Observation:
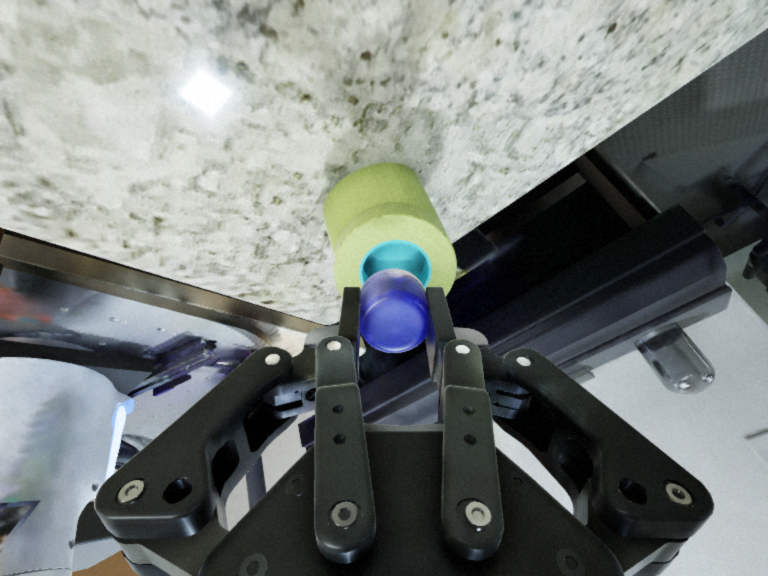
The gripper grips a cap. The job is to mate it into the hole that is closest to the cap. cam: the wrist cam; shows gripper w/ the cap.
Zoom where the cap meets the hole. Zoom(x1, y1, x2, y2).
zoom(300, 190, 470, 360)
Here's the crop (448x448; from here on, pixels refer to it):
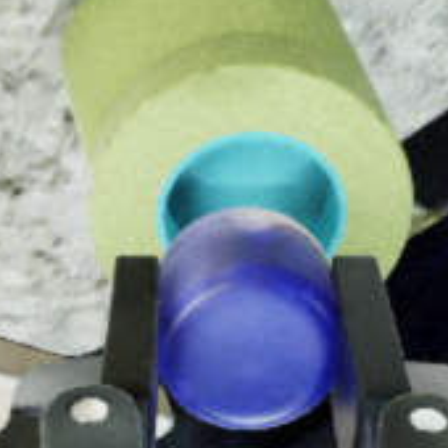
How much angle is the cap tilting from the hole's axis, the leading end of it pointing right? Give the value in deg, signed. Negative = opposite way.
0
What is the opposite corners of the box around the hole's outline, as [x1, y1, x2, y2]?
[163, 138, 339, 291]
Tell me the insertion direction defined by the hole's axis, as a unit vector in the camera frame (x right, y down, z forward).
[-0.05, -0.53, 0.84]
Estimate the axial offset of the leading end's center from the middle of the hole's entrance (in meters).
0.0290
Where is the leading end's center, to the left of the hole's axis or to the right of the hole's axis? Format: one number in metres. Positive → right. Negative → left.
-0.0031
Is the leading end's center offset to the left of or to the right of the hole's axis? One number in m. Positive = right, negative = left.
-0.0031
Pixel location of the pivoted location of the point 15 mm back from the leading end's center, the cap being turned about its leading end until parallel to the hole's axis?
(249,339)
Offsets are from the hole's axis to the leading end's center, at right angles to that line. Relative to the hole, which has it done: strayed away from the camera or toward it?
toward
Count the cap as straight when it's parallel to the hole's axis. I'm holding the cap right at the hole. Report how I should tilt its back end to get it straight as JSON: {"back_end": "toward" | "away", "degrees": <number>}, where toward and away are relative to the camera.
{"back_end": "away", "degrees": 6}
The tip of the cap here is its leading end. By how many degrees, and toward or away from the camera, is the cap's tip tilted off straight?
6 degrees, away from the camera.
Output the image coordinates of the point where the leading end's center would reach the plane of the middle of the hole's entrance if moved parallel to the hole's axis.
(234,205)
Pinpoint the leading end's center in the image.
(243,287)
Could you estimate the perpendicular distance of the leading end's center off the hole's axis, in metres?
0.0046
